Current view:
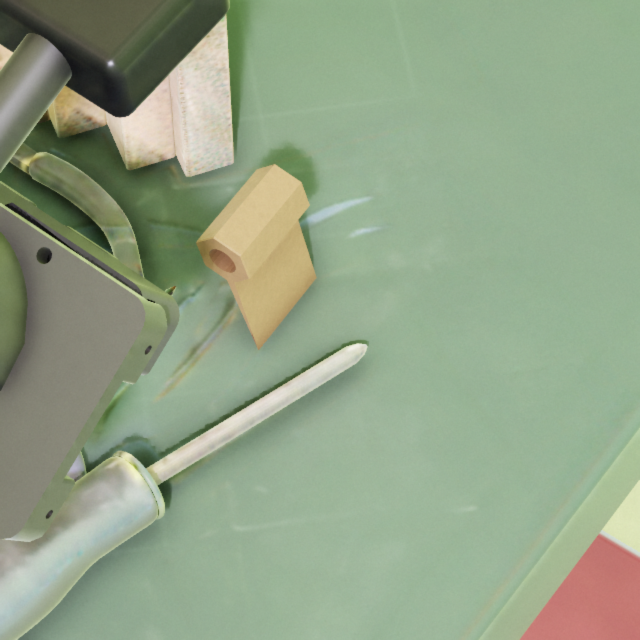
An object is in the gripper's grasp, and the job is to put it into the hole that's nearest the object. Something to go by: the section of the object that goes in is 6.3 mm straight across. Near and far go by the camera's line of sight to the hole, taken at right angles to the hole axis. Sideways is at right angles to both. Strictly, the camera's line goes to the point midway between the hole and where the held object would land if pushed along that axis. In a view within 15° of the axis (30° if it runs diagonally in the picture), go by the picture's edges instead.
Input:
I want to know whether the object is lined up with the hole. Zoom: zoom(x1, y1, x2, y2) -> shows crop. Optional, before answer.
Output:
zoom(140, 200, 240, 300)
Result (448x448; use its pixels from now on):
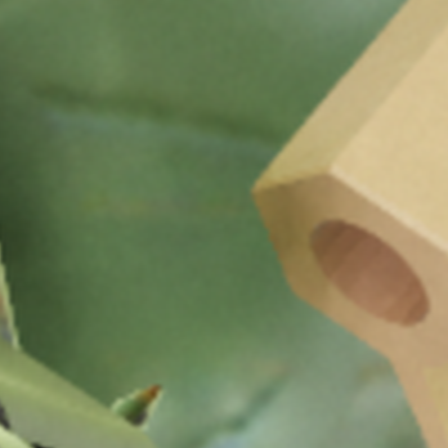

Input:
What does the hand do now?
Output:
Tilt the object's tail end 7 degrees right, pivoting on its leading end. Shift the object 5.5 mm right. Then slide it straight in.

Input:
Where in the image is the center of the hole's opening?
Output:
(369, 272)

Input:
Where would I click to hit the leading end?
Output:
(158, 389)

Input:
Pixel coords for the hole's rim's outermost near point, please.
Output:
(391, 246)

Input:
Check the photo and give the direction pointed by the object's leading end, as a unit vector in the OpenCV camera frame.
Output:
[0.62, -0.61, 0.49]

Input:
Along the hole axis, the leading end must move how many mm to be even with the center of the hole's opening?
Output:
16.0 mm

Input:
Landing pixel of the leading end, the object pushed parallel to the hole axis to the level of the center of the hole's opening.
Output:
(304, 214)

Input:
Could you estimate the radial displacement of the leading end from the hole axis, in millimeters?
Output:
5.5 mm
